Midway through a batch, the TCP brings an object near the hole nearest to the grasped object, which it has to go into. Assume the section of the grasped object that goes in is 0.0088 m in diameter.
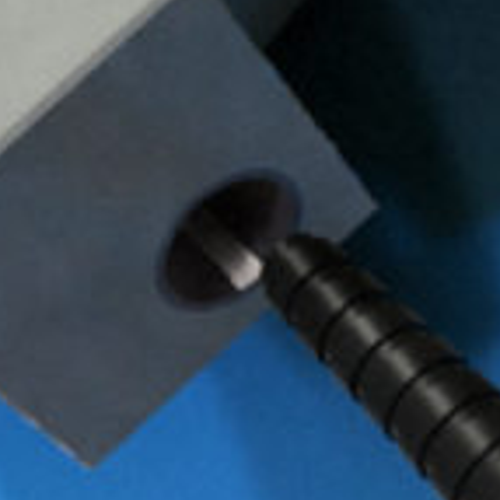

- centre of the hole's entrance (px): [229, 241]
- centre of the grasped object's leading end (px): [286, 259]
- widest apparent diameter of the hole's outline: 153 px
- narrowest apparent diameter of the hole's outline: 94 px
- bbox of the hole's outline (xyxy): [164, 178, 293, 302]
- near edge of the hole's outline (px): [195, 206]
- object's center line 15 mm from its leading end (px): [417, 390]
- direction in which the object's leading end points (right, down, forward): [-0.68, -0.66, 0.33]
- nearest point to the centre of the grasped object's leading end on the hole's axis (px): [280, 293]
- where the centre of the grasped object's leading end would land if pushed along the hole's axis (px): [235, 206]
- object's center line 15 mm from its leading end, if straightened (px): [411, 386]
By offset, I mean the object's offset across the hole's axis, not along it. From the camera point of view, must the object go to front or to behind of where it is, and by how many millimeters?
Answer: To behind, 3 mm
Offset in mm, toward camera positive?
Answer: 3 mm
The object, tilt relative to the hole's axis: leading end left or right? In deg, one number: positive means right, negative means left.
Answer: -1
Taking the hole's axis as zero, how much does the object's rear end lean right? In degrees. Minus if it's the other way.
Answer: +1
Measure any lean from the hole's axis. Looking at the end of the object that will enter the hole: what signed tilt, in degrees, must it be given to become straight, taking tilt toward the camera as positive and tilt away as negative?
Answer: -4°
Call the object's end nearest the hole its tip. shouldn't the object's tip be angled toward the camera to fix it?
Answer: no
